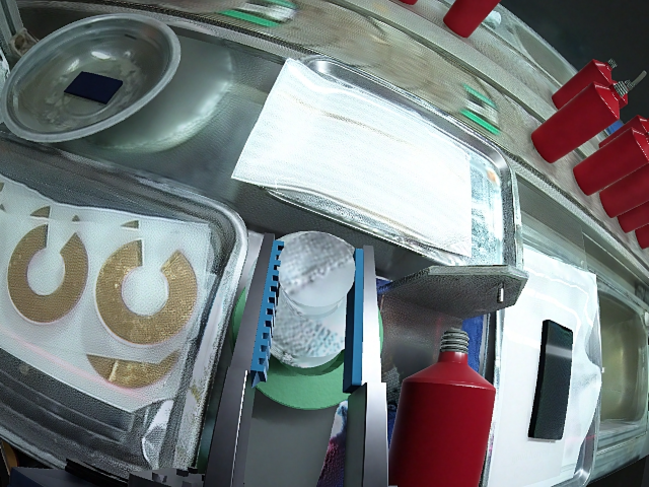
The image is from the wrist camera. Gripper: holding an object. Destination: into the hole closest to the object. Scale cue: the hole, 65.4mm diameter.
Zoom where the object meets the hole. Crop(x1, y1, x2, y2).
crop(170, 147, 510, 487)
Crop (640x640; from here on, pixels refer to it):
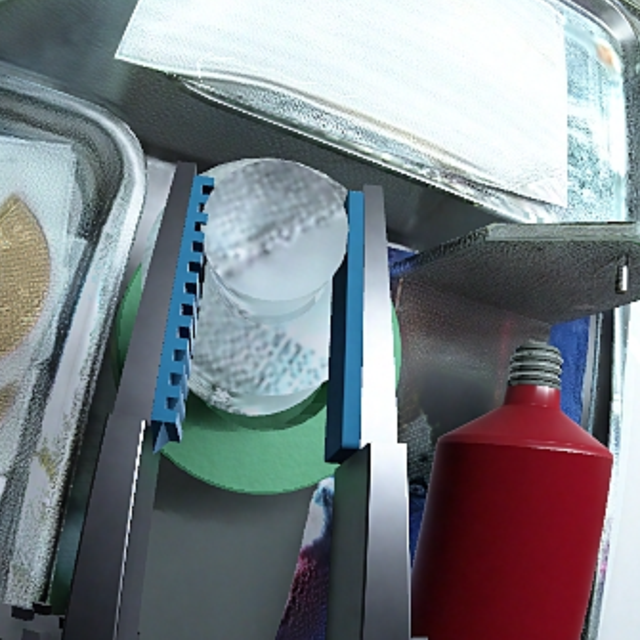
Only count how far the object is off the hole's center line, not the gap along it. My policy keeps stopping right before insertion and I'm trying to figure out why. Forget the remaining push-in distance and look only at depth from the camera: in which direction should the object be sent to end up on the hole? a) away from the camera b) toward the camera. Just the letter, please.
a
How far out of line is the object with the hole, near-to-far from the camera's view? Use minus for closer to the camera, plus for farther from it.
-8.0 mm
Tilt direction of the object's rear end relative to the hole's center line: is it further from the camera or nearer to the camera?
nearer
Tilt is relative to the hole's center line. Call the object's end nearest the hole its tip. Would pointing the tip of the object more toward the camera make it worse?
No
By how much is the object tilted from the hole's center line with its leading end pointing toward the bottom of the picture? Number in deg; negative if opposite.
7
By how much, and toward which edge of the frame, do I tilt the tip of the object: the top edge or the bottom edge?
7° toward the top edge
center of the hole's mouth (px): [268, 344]
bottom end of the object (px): [253, 328]
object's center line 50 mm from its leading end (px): [259, 298]
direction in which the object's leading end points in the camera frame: [-0.09, 0.39, 0.91]
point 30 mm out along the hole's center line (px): [294, 336]
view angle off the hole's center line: 18°
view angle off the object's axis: 10°
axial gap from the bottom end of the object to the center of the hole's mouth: 15.2 mm
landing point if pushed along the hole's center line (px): [242, 333]
